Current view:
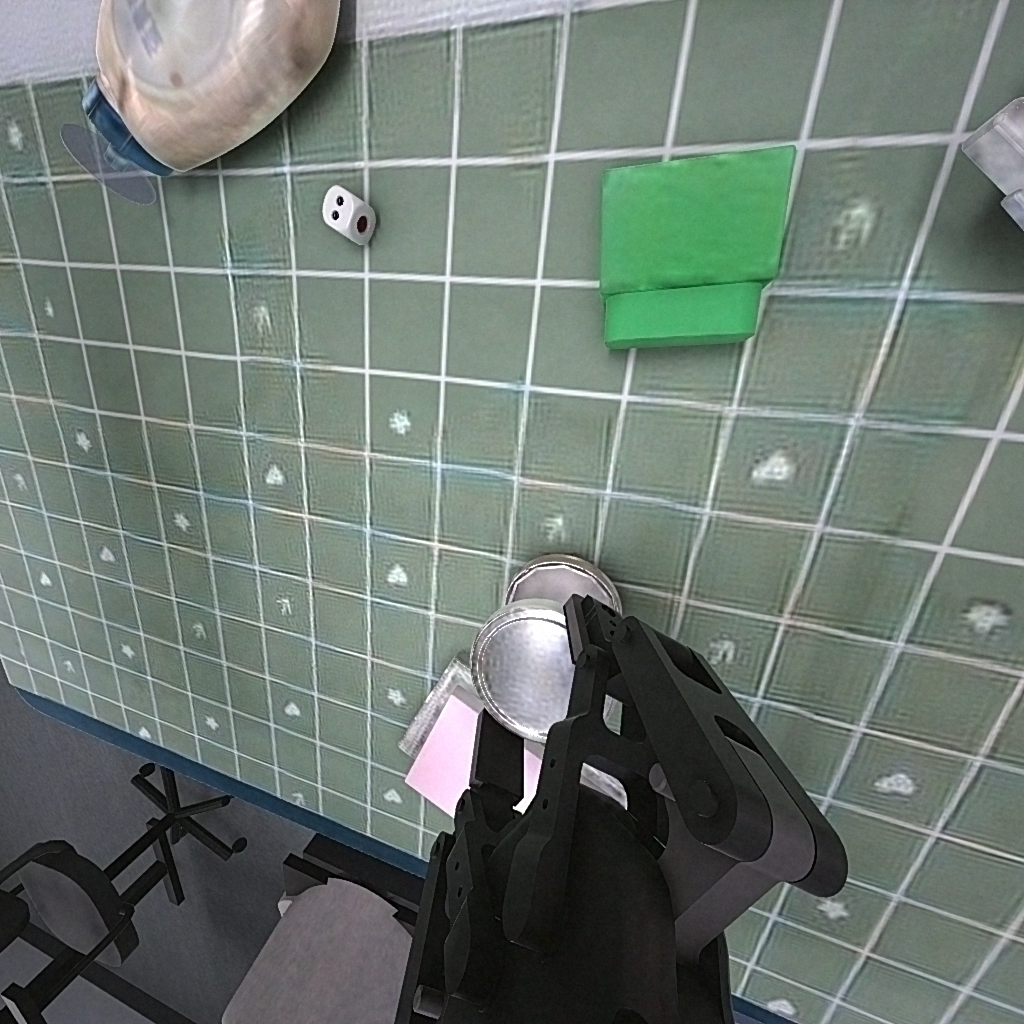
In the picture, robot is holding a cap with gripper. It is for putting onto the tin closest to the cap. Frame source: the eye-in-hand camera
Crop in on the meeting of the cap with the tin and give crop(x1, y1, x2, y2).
crop(460, 520, 710, 770)
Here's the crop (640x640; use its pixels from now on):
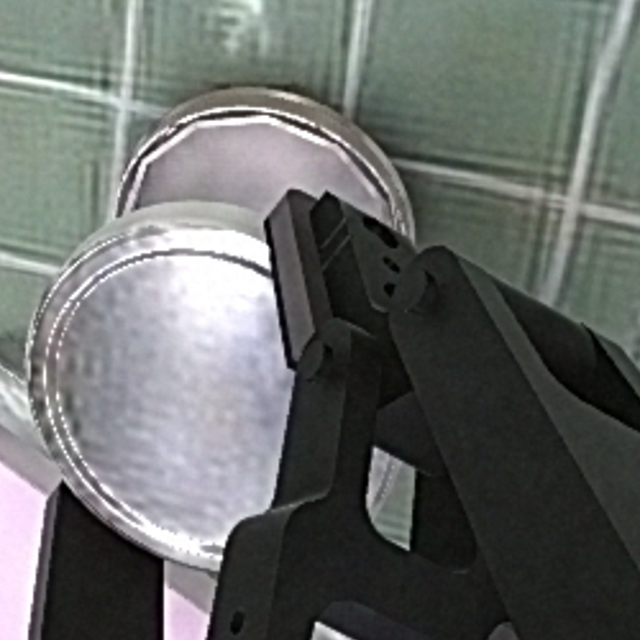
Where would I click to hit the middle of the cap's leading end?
(213, 376)
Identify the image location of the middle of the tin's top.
(254, 245)
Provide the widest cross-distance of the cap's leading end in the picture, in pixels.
384 px
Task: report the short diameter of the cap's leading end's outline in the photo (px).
321 px
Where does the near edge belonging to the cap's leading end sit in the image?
(268, 214)
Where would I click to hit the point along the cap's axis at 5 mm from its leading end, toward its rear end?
(208, 392)
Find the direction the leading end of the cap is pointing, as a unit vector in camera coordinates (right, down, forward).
[0.29, -0.18, 0.94]
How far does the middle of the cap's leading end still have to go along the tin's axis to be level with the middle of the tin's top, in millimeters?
39 mm
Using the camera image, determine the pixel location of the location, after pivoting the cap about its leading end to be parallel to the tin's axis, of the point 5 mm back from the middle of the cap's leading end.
(208, 394)
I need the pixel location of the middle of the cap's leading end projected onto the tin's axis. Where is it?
(217, 357)
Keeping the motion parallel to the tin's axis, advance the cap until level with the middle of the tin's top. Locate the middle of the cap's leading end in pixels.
(251, 262)
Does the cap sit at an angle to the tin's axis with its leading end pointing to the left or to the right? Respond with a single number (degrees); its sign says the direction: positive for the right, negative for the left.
1
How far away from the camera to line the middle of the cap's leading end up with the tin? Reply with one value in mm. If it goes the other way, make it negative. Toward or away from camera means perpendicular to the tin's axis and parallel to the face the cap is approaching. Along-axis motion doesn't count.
-4
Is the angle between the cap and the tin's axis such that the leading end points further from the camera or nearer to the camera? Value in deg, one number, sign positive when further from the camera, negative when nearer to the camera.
4
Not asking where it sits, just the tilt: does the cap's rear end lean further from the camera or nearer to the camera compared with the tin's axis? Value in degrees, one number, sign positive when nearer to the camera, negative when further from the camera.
4
